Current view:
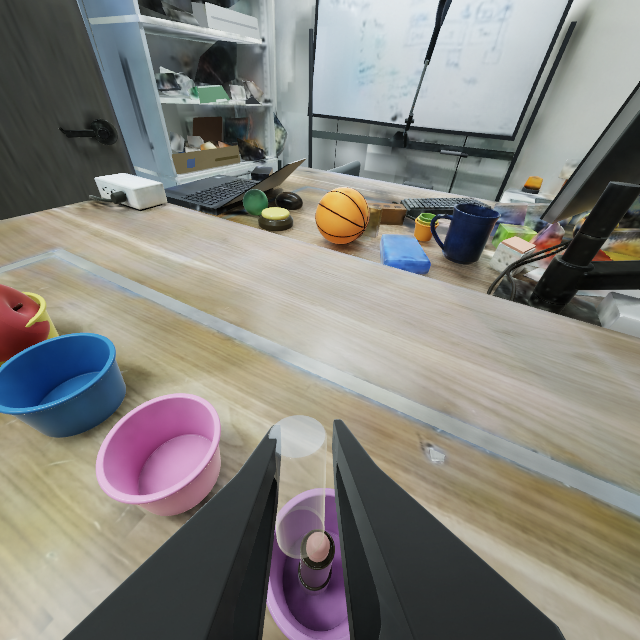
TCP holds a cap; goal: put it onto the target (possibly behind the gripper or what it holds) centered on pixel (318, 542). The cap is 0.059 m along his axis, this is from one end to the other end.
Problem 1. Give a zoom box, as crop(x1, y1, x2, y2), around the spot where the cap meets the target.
crop(240, 460, 360, 580)
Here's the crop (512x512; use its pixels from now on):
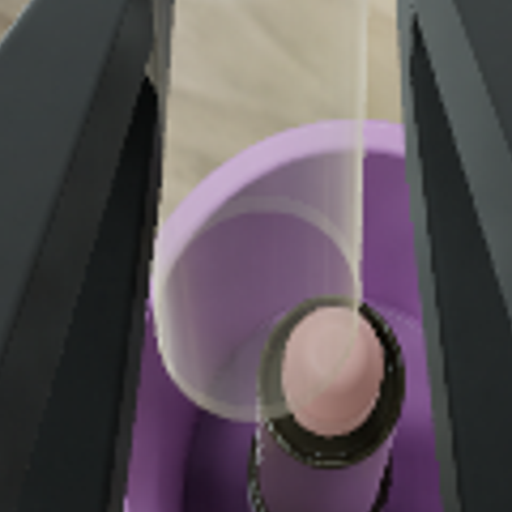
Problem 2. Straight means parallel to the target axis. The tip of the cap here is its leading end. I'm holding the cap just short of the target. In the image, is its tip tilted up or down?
Down
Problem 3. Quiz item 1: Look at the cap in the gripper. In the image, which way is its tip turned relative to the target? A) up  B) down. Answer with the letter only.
B
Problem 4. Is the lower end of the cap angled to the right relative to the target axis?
Yes
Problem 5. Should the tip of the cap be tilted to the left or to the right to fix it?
The tip should be tilted to the left.
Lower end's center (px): (258, 308)
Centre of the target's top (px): (334, 351)
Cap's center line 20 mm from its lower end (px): (257, 189)
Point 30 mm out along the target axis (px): (352, 256)
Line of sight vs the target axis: 13 deg
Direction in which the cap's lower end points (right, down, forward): [-0.03, 0.89, 0.45]
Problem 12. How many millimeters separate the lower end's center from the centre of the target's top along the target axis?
Hard to tell when looking along the axis: about 4 to 20 mm. A side view would help.
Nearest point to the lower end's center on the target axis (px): (338, 333)
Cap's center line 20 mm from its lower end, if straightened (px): (261, 242)
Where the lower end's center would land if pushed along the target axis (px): (258, 328)
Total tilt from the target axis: 13 deg
